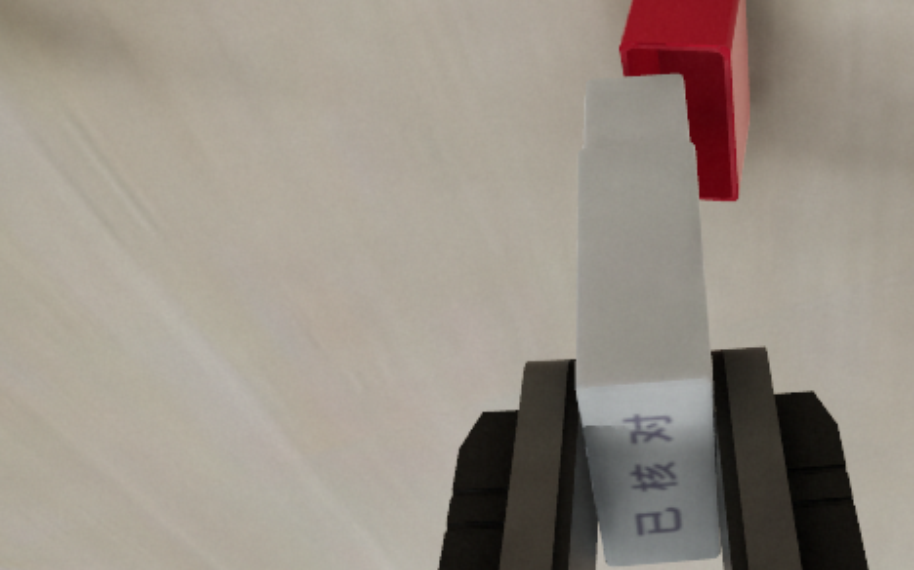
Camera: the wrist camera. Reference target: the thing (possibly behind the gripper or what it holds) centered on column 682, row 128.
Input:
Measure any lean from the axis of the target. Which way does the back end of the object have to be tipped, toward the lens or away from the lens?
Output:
Away from the lens
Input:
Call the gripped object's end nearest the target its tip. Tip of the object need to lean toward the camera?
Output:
Yes
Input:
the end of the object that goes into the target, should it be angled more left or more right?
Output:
right
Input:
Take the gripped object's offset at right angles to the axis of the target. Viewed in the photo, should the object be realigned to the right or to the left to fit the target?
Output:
Right
